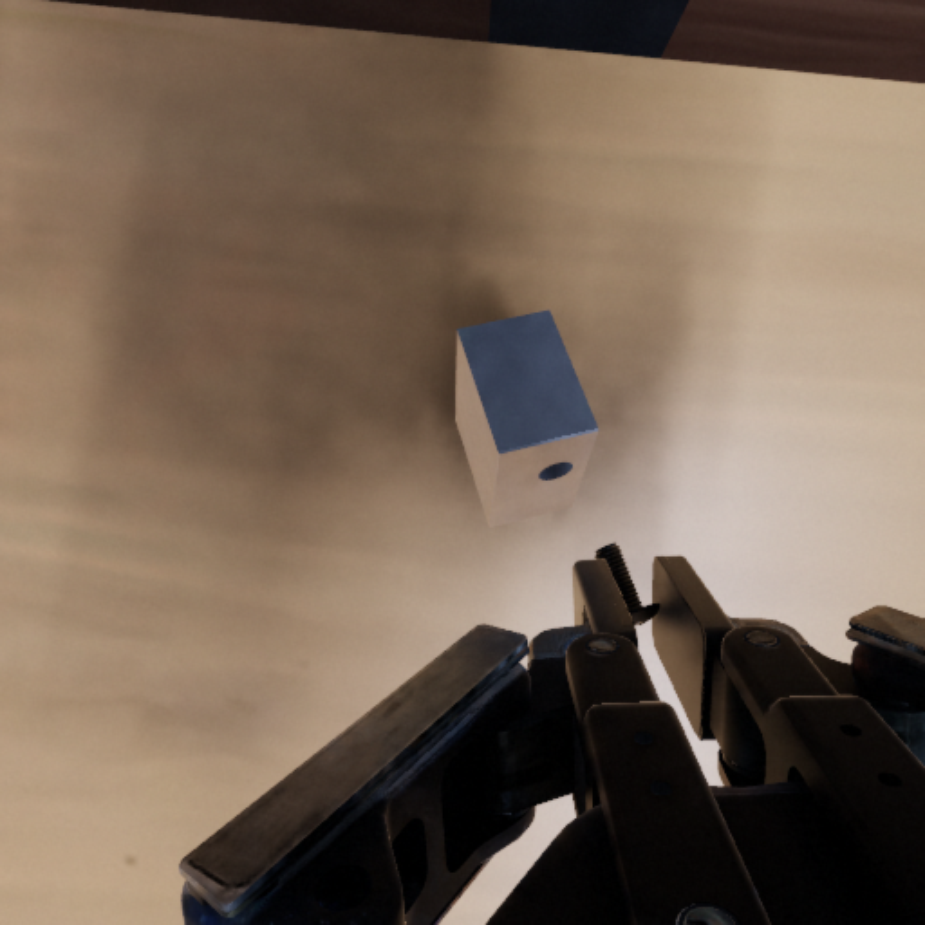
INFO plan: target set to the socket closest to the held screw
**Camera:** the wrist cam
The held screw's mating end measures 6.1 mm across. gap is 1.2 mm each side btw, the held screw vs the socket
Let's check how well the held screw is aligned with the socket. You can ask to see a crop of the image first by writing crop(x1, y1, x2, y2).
crop(470, 390, 750, 670)
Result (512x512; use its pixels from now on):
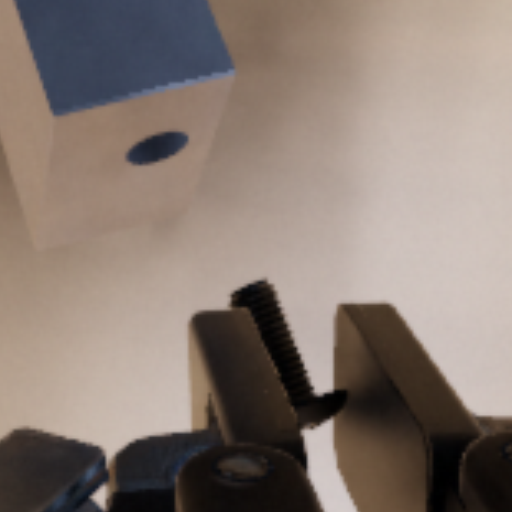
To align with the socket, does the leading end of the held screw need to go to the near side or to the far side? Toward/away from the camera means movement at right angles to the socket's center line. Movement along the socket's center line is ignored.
near side
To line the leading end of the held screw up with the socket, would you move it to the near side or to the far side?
near side
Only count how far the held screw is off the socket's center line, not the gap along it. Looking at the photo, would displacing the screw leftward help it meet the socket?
Yes
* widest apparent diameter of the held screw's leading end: 50 px
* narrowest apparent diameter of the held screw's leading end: 7 px
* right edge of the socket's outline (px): (188, 136)
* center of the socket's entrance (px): (157, 148)
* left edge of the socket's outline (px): (126, 159)
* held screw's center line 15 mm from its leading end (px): (292, 403)
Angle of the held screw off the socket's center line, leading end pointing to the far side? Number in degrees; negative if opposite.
-9
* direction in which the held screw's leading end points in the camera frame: [-0.30, -0.90, 0.31]
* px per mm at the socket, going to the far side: 3.1
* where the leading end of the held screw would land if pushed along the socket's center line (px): (192, 142)
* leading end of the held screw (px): (247, 286)
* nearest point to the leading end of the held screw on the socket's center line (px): (211, 293)
